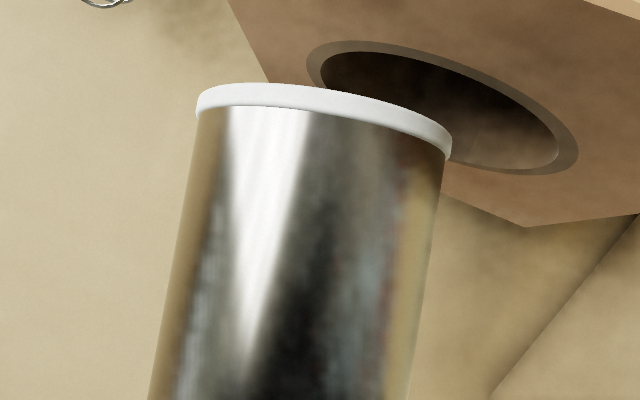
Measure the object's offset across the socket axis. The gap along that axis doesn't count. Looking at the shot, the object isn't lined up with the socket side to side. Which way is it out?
Left
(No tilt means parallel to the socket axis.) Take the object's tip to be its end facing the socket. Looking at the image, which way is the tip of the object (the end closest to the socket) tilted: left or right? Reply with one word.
left
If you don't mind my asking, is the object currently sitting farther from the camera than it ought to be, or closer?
closer
